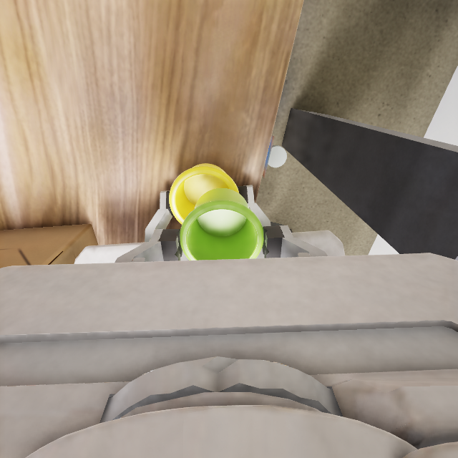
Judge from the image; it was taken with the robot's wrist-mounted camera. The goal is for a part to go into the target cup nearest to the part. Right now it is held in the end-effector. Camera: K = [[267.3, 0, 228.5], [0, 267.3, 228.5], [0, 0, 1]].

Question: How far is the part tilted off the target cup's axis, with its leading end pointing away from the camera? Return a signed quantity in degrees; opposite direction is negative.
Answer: -1
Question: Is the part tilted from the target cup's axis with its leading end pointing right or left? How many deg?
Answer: 0°
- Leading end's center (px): [221, 213]
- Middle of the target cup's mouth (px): [204, 202]
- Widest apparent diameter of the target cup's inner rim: 58 px
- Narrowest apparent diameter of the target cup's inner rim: 53 px
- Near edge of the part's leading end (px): [223, 187]
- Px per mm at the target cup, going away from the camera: 1.2
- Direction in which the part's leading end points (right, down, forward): [-0.03, -0.49, 0.87]
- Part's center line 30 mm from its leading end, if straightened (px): [222, 233]
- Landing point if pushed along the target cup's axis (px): [221, 204]
